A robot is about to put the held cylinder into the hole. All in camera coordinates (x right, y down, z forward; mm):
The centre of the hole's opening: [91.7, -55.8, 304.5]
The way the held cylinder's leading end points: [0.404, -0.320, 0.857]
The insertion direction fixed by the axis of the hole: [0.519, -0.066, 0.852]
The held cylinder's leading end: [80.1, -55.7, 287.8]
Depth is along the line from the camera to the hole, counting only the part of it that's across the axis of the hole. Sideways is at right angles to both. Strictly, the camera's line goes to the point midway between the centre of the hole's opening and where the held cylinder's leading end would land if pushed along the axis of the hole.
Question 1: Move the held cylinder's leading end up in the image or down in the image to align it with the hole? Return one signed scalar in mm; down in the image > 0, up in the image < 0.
0.6

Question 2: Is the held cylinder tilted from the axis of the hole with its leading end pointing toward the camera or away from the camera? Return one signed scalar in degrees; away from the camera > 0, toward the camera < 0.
12

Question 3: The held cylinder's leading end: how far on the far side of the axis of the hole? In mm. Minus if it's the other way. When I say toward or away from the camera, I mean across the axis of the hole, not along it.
1.6

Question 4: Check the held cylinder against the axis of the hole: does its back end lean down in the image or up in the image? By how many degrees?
Down, 11°
